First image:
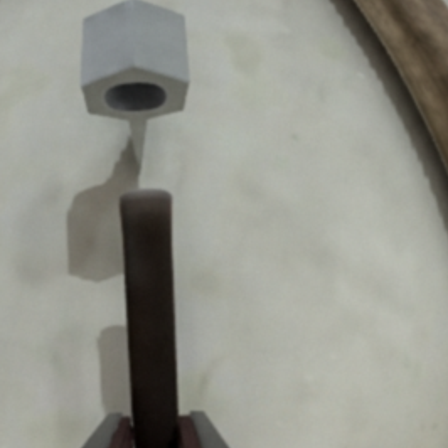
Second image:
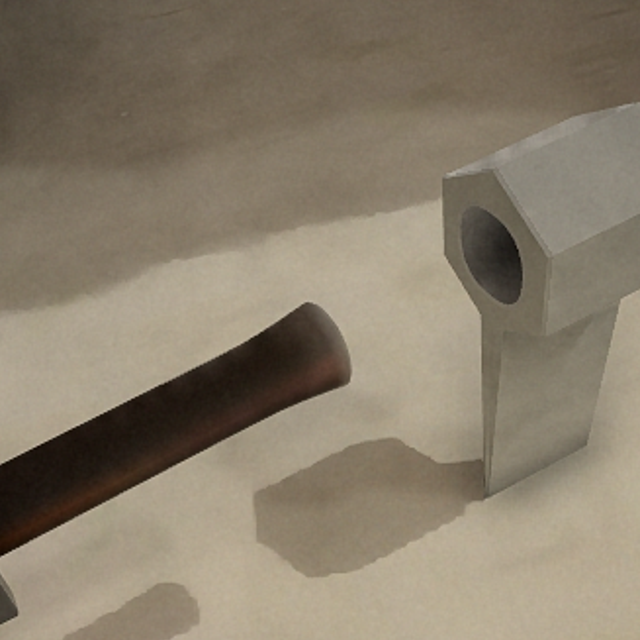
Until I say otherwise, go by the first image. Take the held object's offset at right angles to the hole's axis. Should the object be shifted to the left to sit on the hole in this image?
Yes
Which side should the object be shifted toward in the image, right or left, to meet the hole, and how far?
Left, 1.6 mm
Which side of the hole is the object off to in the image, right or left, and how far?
Right, 1.6 mm
